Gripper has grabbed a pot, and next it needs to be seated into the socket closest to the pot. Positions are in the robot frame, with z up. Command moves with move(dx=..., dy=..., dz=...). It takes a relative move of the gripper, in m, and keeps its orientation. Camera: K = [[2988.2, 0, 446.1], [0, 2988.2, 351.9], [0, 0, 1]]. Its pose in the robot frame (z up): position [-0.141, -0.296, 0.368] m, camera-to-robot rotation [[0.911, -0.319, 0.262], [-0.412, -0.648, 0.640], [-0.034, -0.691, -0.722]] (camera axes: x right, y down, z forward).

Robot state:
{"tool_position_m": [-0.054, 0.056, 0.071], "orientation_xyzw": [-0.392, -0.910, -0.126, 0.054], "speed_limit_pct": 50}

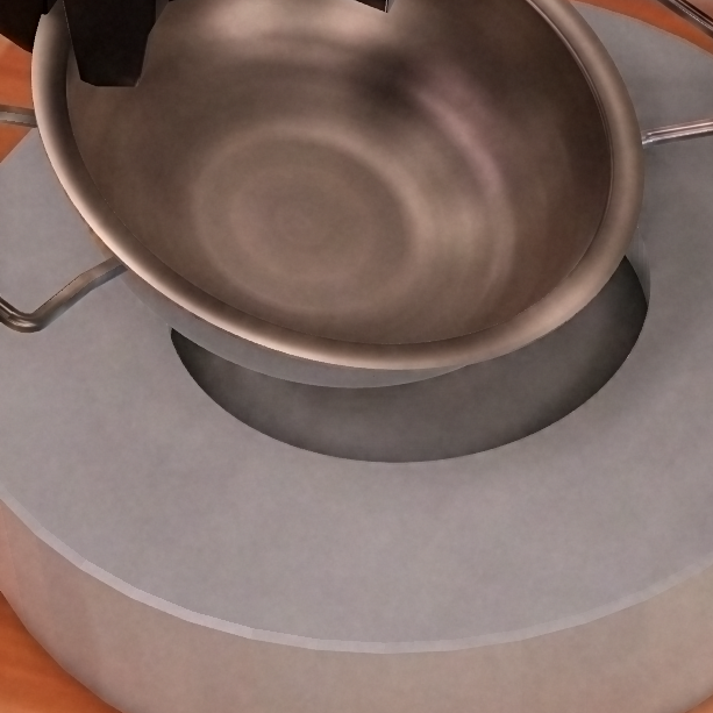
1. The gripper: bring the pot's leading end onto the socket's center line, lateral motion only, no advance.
move(dx=0.013, dy=-0.012, dz=0.000)
